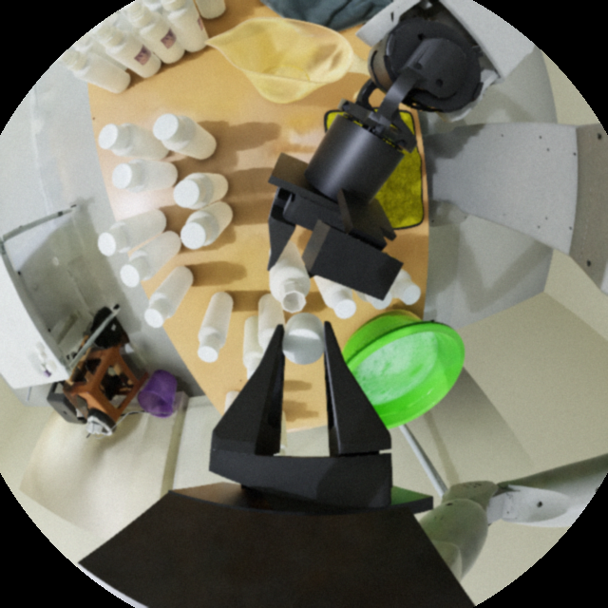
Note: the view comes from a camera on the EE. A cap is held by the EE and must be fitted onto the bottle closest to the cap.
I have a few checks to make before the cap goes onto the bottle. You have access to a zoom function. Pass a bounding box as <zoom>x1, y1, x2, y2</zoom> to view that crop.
<zoom>240, 270, 360, 390</zoom>
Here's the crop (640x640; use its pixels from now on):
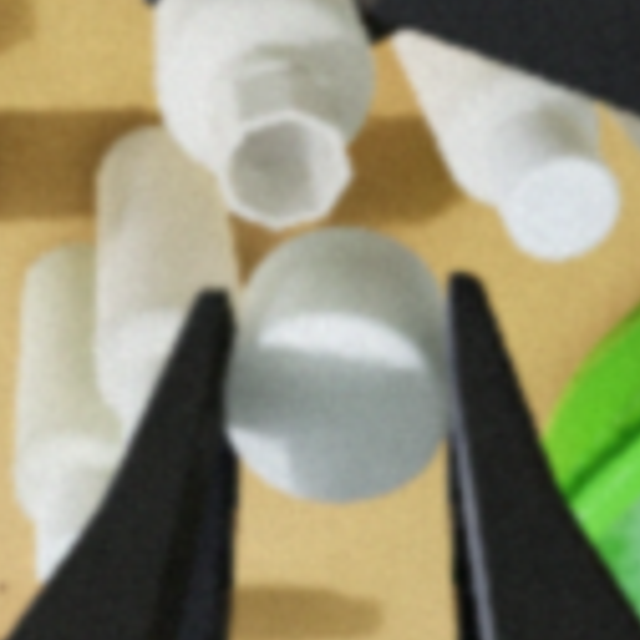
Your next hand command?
Tilt the cap's back end 9° right and 10° away from the camera, pivoting on its leading end. Shift the cap 3.2 mm left and 2.6 mm toward the camera. Then slide it straight on.
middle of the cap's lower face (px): [344, 318]
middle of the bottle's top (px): [284, 170]
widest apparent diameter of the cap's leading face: 205 px
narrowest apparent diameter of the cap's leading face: 178 px
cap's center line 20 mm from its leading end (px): [336, 403]
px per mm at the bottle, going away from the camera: 6.0
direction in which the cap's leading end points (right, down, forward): [0.04, -0.37, 0.93]
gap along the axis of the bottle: 34.7 mm
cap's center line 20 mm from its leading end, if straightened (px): [370, 422]
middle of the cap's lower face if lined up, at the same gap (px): [314, 307]
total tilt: 13°
